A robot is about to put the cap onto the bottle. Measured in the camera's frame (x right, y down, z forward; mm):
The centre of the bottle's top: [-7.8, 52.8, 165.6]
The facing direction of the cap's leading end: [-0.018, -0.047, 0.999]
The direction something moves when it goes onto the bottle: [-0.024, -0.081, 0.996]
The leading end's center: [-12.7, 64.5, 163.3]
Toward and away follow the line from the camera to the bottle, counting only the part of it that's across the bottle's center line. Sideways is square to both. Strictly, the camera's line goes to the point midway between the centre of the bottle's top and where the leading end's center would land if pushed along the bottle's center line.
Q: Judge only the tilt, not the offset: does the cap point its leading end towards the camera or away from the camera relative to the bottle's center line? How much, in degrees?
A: away, 2°

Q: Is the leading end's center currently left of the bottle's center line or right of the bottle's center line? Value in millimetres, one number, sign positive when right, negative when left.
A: -4

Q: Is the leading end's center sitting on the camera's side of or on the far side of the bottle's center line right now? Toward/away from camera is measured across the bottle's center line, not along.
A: far side

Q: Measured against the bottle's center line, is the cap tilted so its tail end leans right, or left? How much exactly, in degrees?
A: left, 1°
